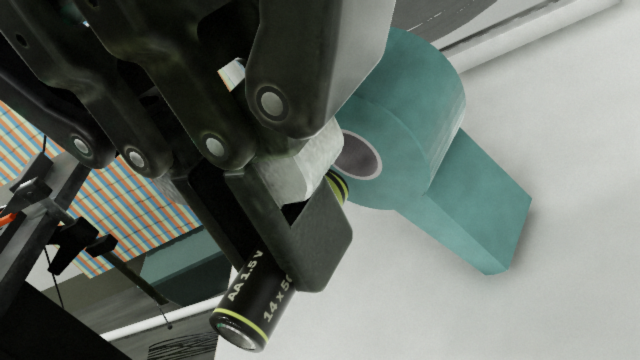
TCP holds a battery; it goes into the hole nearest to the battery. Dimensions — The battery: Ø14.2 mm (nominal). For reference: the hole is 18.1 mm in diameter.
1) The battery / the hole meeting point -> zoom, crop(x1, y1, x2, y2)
crop(160, 60, 450, 350)
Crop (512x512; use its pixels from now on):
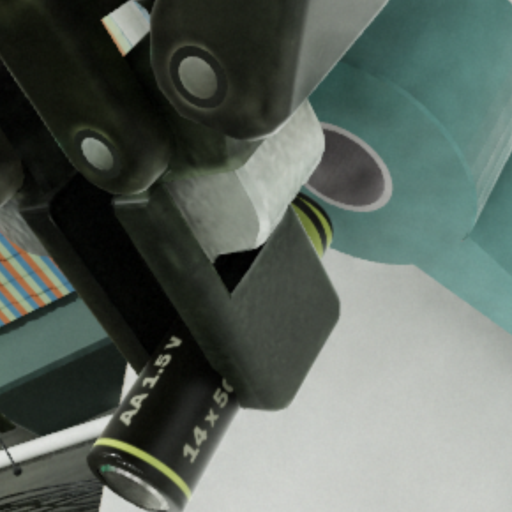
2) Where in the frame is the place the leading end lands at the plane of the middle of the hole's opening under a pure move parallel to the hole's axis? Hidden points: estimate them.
[332, 160]
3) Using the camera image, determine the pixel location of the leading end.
[298, 211]
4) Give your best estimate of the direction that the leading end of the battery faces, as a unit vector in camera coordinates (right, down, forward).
[0.42, -0.69, 0.59]
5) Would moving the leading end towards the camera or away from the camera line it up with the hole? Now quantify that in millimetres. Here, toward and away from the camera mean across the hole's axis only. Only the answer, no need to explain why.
Away, 1.4 mm
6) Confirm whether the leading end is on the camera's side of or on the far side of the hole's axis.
Camera's side
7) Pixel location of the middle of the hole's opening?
[336, 168]
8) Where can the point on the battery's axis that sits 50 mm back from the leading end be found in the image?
[134, 485]
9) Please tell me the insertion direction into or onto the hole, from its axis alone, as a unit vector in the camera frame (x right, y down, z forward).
[0.48, -0.71, 0.52]
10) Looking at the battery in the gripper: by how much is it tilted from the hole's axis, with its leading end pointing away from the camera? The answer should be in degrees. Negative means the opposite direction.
5
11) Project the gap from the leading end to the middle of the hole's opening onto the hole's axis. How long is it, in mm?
12.3 mm
